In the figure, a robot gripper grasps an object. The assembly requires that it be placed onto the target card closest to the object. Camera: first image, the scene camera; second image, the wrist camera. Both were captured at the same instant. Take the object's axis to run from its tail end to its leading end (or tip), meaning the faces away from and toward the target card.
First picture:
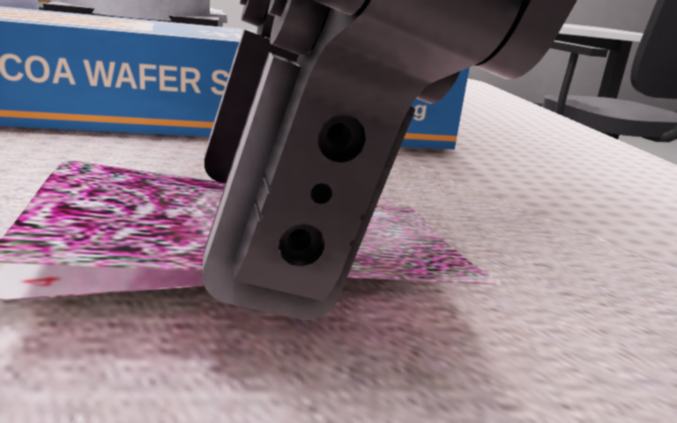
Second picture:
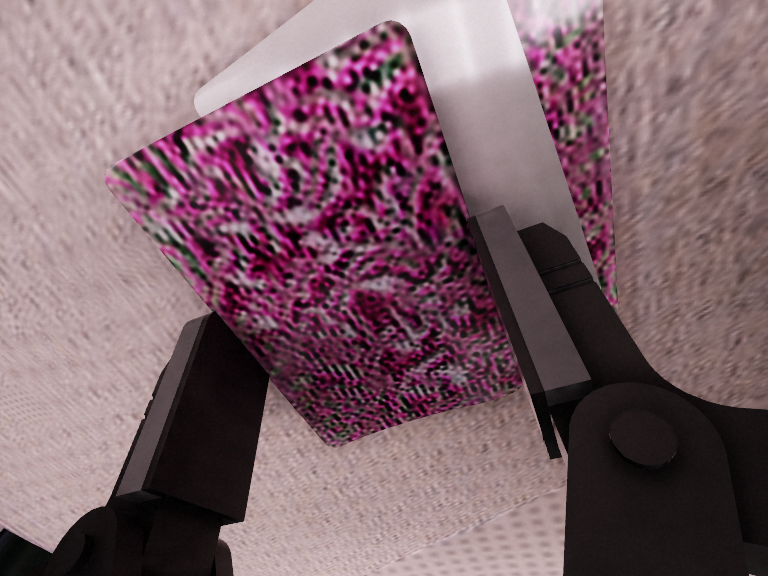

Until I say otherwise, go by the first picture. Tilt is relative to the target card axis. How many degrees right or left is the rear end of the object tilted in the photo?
5° right.

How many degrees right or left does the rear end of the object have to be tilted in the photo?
5° left.

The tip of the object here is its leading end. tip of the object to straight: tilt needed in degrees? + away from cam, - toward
+4°

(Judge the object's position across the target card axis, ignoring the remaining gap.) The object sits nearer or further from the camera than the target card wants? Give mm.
Nearer, 18.3 mm.

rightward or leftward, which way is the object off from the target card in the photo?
rightward

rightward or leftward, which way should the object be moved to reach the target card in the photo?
leftward

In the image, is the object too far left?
No
